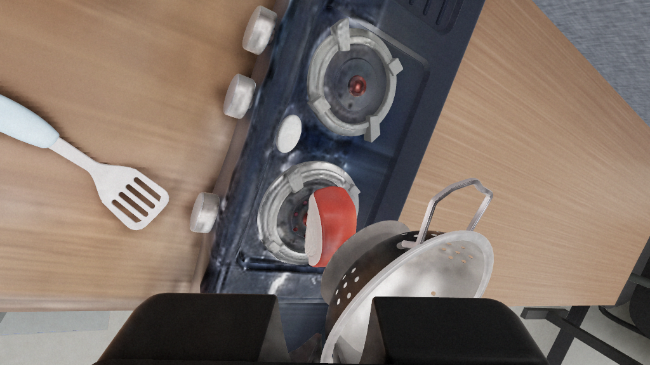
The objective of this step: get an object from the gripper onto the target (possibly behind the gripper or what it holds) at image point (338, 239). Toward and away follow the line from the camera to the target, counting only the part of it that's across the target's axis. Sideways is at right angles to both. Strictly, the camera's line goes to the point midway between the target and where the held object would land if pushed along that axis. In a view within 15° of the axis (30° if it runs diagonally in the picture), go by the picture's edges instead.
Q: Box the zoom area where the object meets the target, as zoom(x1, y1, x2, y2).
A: zoom(280, 180, 440, 340)
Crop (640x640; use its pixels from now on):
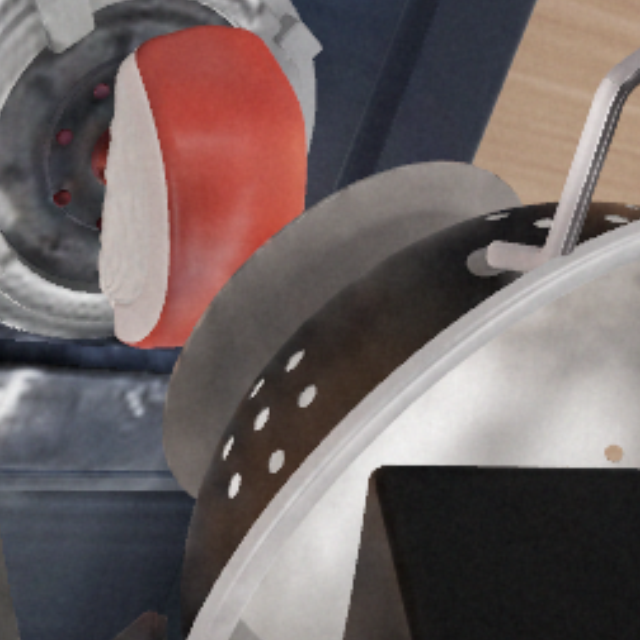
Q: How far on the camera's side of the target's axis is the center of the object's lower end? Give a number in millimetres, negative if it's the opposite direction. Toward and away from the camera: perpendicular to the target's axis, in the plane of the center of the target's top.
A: 5.6
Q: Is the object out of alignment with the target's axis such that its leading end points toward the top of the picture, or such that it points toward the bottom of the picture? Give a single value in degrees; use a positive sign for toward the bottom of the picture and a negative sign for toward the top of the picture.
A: -7
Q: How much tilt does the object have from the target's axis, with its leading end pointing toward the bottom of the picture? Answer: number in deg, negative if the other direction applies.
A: -7
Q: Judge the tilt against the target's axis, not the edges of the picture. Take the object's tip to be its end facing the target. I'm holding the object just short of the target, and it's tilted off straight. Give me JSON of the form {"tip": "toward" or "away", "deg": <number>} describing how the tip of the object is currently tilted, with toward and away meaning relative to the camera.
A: {"tip": "toward", "deg": 9}
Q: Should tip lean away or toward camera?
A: away
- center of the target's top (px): x=232, y=235
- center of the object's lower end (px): x=354, y=342
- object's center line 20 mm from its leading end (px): x=445, y=447
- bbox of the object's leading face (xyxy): [158, 159, 527, 508]
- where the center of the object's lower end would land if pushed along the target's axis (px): x=212, y=219
